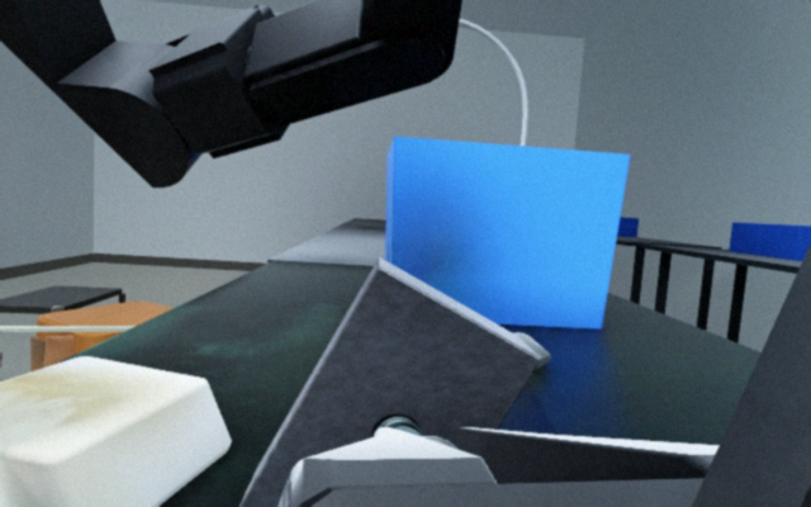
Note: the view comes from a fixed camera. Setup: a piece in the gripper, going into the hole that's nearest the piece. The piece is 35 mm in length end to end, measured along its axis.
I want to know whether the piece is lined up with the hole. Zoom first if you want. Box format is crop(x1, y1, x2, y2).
crop(340, 360, 480, 500)
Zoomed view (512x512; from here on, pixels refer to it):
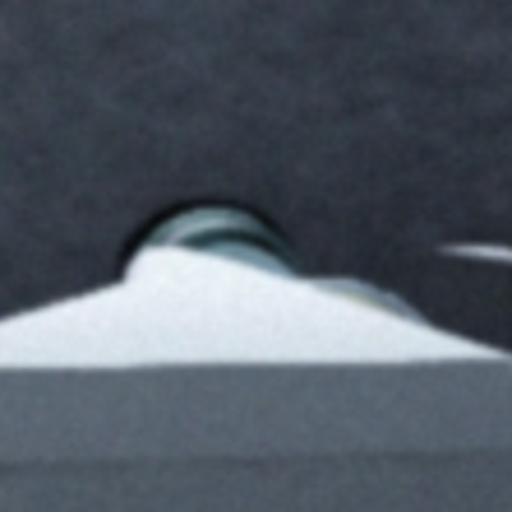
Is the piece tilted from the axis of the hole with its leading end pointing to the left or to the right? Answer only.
left
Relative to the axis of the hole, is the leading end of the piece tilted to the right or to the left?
left
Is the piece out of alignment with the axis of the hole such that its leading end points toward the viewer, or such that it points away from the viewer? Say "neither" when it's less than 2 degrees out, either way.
away
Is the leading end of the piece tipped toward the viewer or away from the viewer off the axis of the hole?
away
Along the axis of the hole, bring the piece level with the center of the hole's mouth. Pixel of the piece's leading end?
(207,265)
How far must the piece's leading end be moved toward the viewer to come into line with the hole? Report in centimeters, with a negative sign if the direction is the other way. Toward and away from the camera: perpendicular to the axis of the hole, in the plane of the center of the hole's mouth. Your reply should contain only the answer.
-0.25
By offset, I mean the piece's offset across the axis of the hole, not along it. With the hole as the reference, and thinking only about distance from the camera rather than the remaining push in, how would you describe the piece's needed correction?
Further from the camera
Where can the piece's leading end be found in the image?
(209,303)
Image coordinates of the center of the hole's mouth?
(207,295)
